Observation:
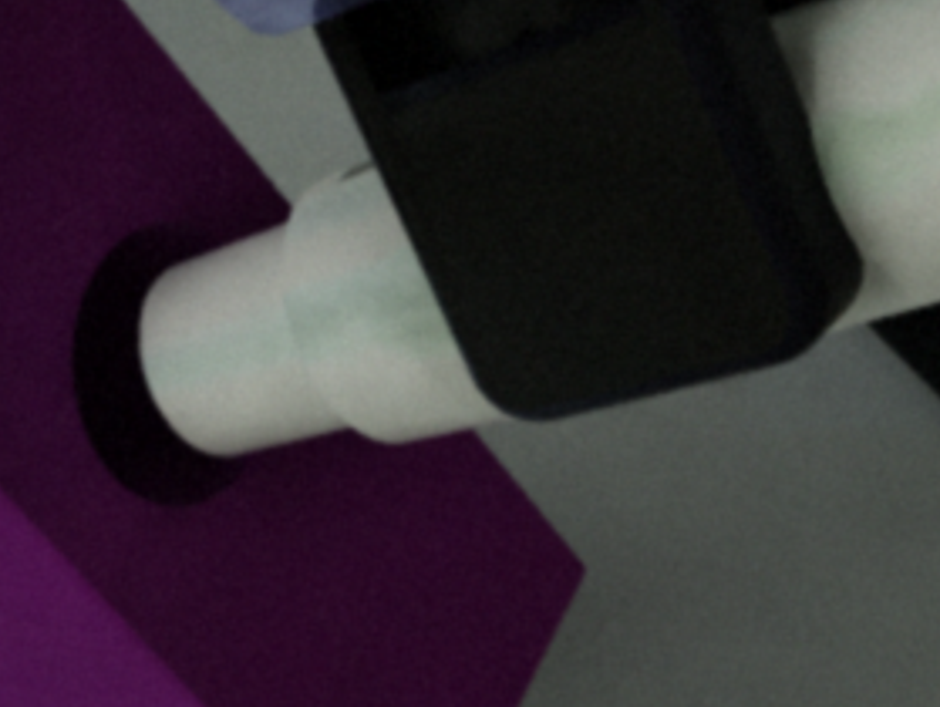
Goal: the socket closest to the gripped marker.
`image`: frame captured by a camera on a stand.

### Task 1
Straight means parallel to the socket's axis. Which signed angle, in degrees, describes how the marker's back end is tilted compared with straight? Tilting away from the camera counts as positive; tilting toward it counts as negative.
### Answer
+6°

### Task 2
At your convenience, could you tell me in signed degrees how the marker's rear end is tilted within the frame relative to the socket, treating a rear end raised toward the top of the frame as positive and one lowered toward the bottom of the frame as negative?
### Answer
+12°

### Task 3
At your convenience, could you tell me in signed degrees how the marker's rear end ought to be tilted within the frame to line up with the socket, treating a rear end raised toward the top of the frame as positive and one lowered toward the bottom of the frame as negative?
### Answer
-12°
